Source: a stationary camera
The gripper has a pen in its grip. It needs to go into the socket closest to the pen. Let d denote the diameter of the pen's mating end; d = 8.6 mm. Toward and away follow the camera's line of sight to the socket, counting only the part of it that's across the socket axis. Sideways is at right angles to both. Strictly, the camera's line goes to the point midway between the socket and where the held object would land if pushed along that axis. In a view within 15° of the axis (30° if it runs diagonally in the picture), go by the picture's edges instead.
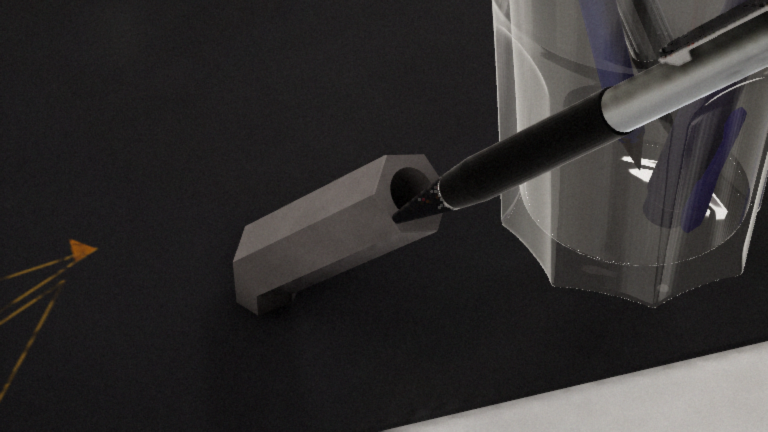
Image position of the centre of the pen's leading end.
[396, 218]
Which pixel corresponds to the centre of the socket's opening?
[412, 192]
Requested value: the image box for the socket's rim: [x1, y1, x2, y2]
[390, 167, 434, 218]
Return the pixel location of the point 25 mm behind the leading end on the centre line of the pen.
[470, 182]
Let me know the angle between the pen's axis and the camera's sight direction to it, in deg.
37
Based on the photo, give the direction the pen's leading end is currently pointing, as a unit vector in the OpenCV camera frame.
[-0.54, 0.26, 0.80]
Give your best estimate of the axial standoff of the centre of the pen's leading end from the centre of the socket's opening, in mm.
2
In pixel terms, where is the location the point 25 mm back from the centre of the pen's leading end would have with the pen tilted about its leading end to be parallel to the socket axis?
[471, 184]
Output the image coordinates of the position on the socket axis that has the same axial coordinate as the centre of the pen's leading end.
[417, 190]
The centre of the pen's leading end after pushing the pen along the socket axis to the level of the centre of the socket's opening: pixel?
[391, 220]
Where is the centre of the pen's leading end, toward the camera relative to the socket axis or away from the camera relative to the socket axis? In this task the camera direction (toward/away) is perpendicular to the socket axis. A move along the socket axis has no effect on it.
toward
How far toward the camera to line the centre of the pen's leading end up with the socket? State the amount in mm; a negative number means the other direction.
-8
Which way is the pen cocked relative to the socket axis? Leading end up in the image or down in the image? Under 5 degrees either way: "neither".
neither
